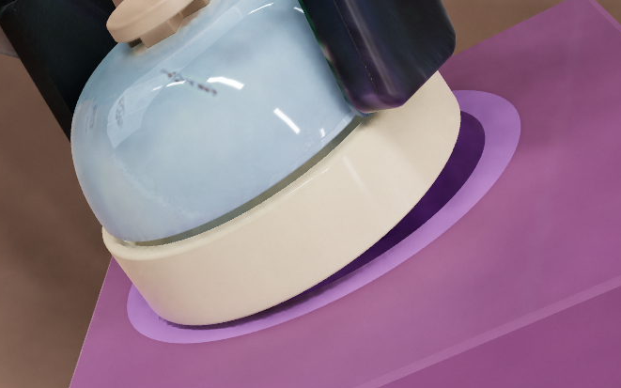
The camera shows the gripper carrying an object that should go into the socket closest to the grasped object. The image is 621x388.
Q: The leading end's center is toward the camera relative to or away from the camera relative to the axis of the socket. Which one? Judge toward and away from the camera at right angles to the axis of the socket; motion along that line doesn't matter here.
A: toward
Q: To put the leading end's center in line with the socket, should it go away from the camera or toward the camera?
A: away
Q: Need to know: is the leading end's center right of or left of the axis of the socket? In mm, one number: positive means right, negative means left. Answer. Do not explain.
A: -2.0
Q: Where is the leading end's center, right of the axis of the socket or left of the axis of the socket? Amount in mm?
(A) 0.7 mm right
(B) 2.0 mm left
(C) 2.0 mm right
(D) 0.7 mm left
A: B
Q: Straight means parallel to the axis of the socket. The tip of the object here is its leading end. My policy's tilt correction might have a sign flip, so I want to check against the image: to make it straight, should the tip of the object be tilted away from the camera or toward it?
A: The tip should be tilted toward the camera.
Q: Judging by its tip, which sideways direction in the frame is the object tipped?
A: Right
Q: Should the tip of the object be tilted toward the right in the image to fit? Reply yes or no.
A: no
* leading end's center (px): [296, 196]
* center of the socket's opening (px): [313, 206]
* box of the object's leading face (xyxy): [147, 81, 461, 326]
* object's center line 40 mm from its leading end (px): [171, 16]
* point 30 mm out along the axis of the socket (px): [238, 67]
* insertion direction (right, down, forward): [0.47, 0.79, 0.39]
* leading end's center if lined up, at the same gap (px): [302, 185]
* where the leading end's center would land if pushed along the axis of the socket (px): [307, 218]
